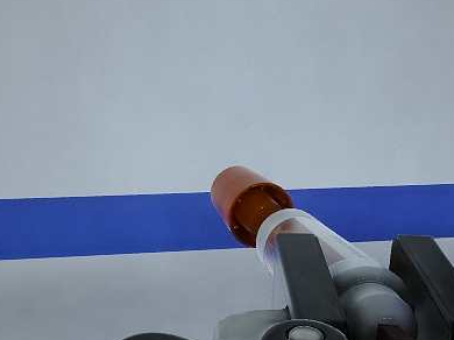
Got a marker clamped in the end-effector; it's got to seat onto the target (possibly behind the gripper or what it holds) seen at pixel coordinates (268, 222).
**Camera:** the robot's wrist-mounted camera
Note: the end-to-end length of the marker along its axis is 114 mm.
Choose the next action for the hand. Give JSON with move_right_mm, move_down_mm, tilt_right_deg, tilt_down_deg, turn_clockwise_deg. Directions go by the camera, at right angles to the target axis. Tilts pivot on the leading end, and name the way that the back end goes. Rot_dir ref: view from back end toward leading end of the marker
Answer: {"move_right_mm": -4.4, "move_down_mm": -4.4, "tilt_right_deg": 12, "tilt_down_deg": 12, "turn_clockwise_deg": 0}
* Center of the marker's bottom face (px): x=289, y=242
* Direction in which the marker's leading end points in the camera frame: [-0.06, -0.17, 0.98]
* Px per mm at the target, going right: 3.7
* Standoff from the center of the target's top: 4.3 mm
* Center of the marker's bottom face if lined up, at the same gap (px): x=273, y=227
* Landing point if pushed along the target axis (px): x=284, y=236
